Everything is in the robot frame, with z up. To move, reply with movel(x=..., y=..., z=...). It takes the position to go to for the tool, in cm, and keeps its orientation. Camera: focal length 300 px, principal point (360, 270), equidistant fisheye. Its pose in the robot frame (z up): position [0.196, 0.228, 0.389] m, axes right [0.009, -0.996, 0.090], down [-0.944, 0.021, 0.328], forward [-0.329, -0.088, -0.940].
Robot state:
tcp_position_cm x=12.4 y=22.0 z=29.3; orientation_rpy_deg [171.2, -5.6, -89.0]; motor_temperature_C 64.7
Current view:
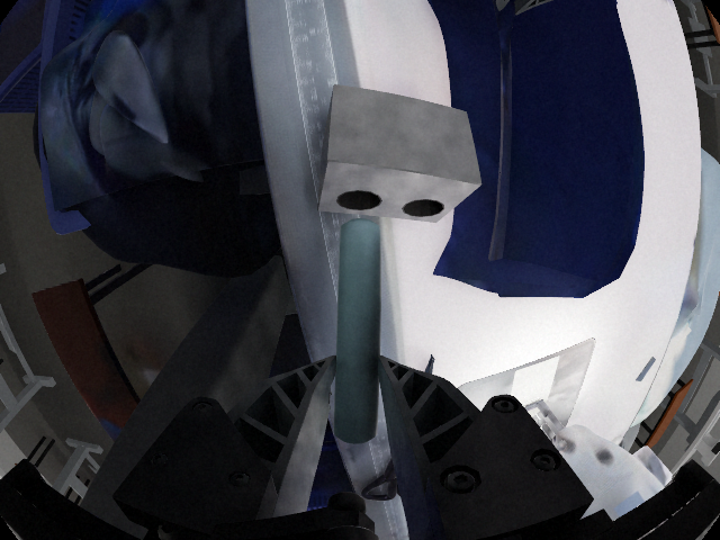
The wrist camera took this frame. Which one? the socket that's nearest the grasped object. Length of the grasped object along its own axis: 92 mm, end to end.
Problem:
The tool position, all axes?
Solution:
x=12.4 y=22.0 z=29.3
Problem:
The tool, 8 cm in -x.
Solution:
movel(x=4.4, y=22.0, z=29.3)
